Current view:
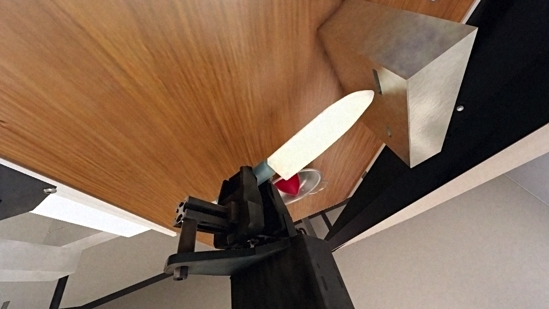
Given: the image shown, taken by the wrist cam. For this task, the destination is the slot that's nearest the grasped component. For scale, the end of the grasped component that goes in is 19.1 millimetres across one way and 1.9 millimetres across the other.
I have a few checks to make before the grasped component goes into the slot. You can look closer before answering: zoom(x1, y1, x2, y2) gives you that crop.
zoom(270, 60, 390, 180)
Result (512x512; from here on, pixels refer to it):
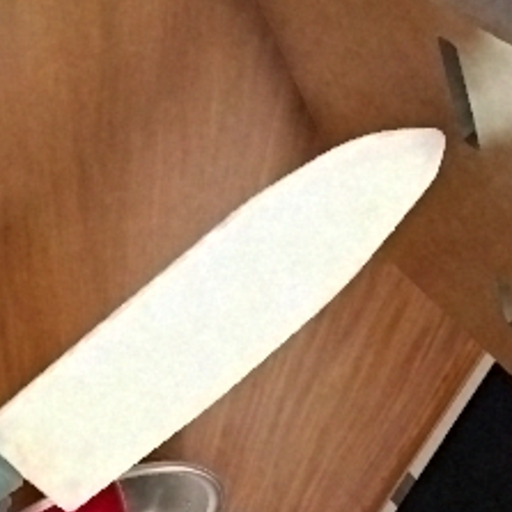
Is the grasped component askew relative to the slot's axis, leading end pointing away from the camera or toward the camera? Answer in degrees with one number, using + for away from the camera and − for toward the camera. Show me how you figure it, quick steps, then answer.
If it were straight, the grasped component would be seen about 74° from end-on
It's seen about 73° from end-on
Its tail end leans 74 - 73 = 1° toward the camera, so its leading end points away from the camera
Answer: 1
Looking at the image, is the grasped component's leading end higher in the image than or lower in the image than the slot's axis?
Lower
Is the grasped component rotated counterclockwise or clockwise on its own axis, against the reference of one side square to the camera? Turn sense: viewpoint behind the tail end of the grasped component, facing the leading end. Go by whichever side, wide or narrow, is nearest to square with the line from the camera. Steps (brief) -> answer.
Across its leading end, its midline runs from [435, 121] to [450, 149]
Square to the camera, that would run from [431, 121] to [454, 149]
So it's rolled about 31° clockwise
Answer: Clockwise
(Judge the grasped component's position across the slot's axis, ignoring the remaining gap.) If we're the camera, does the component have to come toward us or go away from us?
toward us
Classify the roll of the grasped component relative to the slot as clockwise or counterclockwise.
Counterclockwise
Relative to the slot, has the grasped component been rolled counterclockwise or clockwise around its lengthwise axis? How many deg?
Counterclockwise, 21°
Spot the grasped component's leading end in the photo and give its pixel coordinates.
[443, 135]
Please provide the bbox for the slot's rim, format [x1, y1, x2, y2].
[438, 36, 479, 150]
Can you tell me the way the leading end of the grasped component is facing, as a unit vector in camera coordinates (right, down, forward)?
[0.75, -0.59, -0.31]
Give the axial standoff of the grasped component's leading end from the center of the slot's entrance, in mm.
1.8 mm
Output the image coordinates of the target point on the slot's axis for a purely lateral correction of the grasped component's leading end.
[447, 107]
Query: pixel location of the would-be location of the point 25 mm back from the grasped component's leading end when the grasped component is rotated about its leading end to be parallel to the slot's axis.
[293, 249]
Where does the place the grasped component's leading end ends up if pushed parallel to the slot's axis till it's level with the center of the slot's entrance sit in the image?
[455, 126]
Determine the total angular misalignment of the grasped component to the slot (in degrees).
1°
